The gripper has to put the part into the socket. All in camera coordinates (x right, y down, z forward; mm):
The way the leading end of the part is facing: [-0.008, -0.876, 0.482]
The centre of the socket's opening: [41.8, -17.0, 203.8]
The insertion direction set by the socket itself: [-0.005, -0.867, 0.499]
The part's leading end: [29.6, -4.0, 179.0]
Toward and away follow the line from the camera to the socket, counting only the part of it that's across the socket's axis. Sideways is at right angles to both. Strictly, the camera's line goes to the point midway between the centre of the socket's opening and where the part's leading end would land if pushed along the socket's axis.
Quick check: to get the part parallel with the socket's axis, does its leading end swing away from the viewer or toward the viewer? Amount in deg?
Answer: Away, 1 degree

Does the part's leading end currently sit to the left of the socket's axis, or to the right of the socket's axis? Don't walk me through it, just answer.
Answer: Left

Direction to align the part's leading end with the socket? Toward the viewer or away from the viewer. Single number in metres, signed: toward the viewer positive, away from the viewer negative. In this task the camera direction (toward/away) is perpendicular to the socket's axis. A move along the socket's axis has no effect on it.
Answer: -0.0174

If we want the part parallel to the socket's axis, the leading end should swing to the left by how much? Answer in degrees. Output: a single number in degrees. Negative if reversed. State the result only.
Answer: 0
